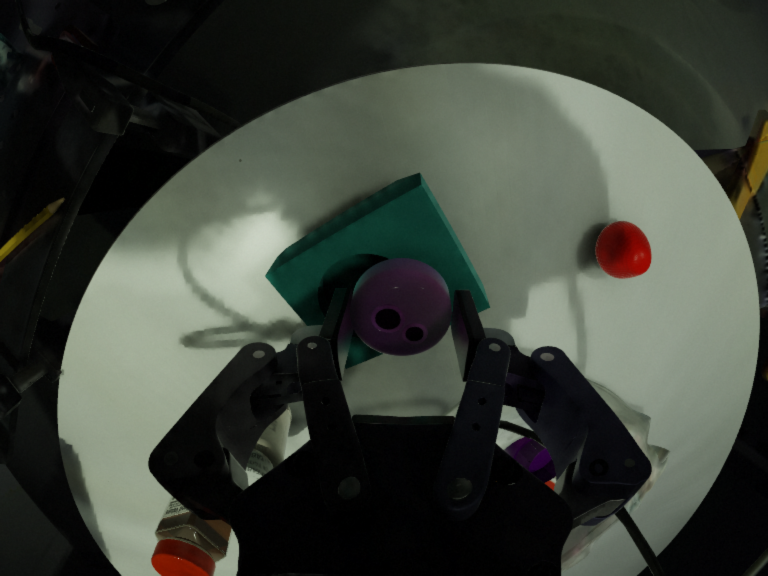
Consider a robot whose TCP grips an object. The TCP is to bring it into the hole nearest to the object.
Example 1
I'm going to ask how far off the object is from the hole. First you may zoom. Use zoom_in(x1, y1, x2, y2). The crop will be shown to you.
zoom_in(210, 130, 500, 420)
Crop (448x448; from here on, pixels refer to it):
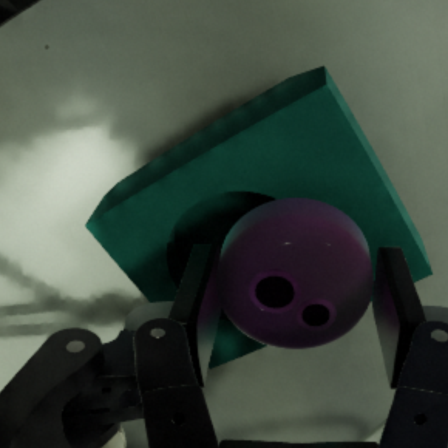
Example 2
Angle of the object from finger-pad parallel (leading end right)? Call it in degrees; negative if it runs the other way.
0
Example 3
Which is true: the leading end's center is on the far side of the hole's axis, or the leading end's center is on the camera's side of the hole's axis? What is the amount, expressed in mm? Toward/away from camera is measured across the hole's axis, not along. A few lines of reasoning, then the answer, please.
Leading end at [294, 263], hole at [242, 262]
Gap along the axis ≈ 9.1 mm
Pushed straight in, it lands at [295, 247]
Its miss has a component of 20.6 px towards the camera
Scale that way ≈ 2.63 px/mm
Offset = 20.6 / 2.63 = 7.8 mm
So: 7.8 mm to the camera's side
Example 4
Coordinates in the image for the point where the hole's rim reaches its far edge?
[237, 322]
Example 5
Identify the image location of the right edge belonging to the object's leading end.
[369, 271]
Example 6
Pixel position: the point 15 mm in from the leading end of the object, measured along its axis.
[294, 293]
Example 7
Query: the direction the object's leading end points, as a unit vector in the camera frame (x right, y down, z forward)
[0.05, -0.52, 0.85]
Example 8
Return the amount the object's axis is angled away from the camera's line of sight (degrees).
33
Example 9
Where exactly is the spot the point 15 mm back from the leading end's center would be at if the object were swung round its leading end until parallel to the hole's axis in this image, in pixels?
[293, 294]
